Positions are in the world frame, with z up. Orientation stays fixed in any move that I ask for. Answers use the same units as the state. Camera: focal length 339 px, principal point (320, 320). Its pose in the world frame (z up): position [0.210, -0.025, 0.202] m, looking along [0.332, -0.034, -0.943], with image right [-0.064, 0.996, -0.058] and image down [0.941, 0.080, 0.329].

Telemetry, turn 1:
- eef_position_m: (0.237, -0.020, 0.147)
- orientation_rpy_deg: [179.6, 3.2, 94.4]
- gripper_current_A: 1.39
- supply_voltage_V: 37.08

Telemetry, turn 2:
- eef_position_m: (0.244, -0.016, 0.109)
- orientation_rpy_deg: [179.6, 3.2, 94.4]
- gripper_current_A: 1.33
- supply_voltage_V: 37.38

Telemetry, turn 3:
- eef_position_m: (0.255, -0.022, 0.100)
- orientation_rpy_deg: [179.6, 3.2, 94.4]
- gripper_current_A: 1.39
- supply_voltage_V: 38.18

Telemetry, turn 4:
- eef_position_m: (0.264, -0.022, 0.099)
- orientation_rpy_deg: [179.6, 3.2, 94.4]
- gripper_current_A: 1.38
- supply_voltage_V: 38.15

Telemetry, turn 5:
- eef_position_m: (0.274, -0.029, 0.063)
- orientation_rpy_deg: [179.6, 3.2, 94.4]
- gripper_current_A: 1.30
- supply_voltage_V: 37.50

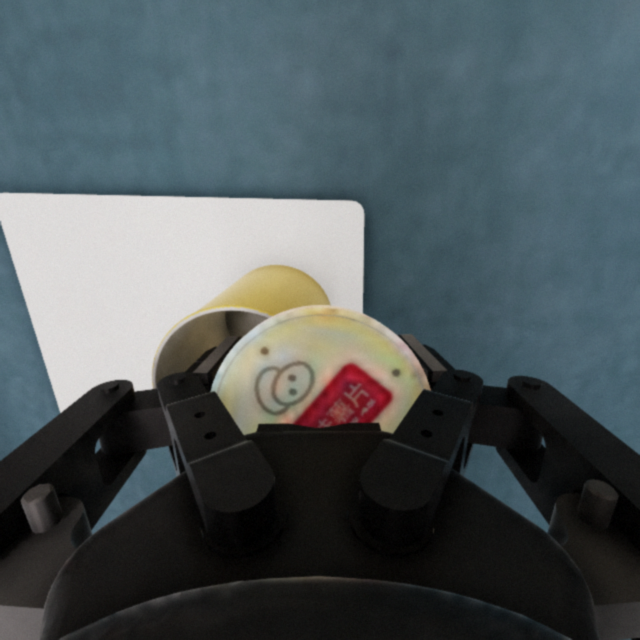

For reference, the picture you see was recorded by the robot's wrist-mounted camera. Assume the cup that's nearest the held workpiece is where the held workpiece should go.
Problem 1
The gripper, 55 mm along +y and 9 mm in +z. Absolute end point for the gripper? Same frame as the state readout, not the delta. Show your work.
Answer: Now at (0.274, -0.029, 0.063)
Move by (0.000, 0.055, 0.009)
x: 0.274 + 0.000 = 0.274
y: -0.029 + 0.055 = 0.026
z: 0.063 + 0.009 = 0.072
Final answer: (0.274, 0.026, 0.072)
